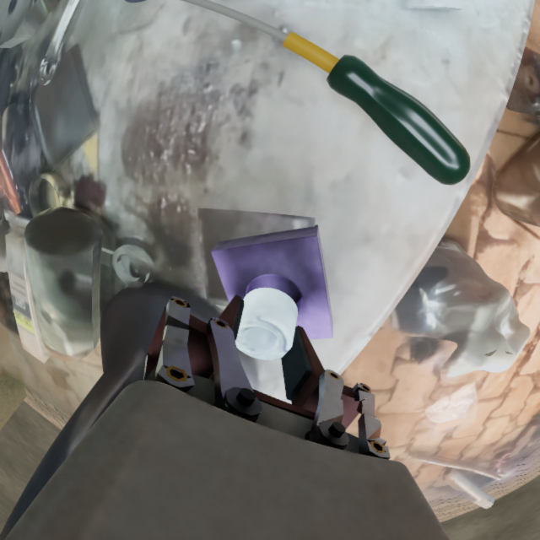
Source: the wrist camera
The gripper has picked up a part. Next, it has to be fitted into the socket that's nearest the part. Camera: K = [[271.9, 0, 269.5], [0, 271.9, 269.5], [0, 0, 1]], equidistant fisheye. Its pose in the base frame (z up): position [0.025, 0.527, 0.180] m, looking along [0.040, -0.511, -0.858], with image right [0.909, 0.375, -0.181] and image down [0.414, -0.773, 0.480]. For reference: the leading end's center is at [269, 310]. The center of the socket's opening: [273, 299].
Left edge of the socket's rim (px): [245, 290]
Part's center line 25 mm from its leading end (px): [261, 337]
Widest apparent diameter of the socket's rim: 57 px
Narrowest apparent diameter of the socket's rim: 46 px
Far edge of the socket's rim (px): [267, 319]
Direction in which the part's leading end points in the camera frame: [0.19, -0.54, 0.82]
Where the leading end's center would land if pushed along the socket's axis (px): [272, 299]
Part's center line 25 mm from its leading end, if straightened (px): [262, 335]

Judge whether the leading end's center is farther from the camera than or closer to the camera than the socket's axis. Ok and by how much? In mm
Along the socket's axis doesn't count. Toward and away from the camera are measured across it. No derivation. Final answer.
Farther, 0.6 mm

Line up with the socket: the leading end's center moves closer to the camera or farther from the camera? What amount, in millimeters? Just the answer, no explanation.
Closer, 0.6 mm

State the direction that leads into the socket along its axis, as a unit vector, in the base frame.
[0.00, 0.00, -1.00]

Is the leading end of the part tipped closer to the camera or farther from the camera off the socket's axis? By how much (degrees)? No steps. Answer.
Closer, 4.5 deg

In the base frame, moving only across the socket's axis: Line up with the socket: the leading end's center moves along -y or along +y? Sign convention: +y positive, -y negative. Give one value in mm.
0.6

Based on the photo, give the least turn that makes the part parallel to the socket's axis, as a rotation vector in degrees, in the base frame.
[-4, -1, 0]
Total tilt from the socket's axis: 4.5 deg
